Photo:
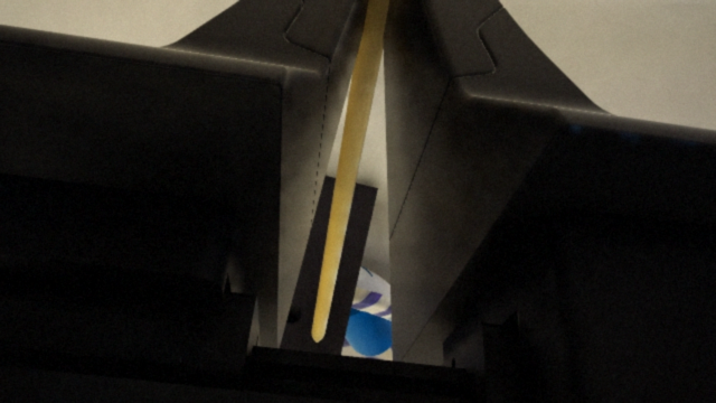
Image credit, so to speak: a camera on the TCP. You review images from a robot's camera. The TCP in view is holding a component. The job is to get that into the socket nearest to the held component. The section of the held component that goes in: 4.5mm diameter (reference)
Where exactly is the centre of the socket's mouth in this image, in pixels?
(291, 313)
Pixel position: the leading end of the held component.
(316, 340)
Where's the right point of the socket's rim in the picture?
(301, 314)
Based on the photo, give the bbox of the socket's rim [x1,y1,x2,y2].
[280, 303, 301, 323]
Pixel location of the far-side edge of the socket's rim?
(292, 303)
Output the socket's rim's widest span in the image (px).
21
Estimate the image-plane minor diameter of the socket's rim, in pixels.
20
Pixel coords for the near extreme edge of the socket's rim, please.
(289, 323)
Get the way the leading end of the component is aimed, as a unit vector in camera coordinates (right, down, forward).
[-0.14, 0.65, 0.75]
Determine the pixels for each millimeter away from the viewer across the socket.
2.7
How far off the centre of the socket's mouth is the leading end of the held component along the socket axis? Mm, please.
1.1 mm
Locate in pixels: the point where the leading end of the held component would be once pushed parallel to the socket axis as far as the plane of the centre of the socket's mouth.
(316, 341)
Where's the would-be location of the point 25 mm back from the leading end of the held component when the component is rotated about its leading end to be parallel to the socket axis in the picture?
(322, 312)
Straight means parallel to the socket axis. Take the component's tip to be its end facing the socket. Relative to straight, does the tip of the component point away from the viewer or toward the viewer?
toward
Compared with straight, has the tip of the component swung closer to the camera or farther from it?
closer
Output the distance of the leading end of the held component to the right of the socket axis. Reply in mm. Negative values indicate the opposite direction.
10.0
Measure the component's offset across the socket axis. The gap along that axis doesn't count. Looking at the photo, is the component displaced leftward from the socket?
No
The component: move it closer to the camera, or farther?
Farther
